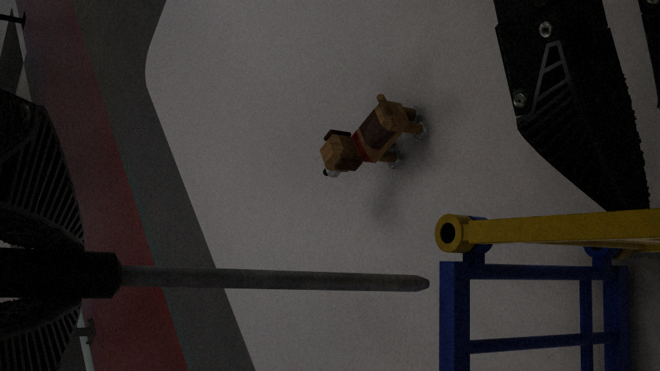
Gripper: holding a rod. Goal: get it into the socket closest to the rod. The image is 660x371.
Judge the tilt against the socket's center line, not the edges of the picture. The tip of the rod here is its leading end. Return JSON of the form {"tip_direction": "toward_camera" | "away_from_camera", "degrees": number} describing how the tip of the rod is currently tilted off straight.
{"tip_direction": "toward_camera", "degrees": 5}
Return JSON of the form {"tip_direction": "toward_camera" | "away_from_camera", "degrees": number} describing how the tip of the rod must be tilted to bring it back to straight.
{"tip_direction": "away_from_camera", "degrees": 5}
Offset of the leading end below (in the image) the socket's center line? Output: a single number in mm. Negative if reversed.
+18.4
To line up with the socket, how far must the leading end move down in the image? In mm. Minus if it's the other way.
-18.4
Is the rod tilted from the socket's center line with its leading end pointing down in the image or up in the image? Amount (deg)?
Down, 1°
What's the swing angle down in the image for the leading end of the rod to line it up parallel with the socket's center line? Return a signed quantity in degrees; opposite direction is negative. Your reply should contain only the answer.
-1
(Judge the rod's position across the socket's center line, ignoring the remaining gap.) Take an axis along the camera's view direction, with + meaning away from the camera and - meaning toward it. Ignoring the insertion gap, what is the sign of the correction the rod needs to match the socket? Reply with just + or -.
-
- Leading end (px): [426, 283]
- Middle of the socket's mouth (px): [447, 233]
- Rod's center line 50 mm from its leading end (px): [304, 280]
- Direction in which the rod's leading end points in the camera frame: [0.86, 0.09, 0.50]
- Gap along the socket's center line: 6.2 mm
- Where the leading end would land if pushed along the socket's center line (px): [439, 283]
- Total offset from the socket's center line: 18.8 mm
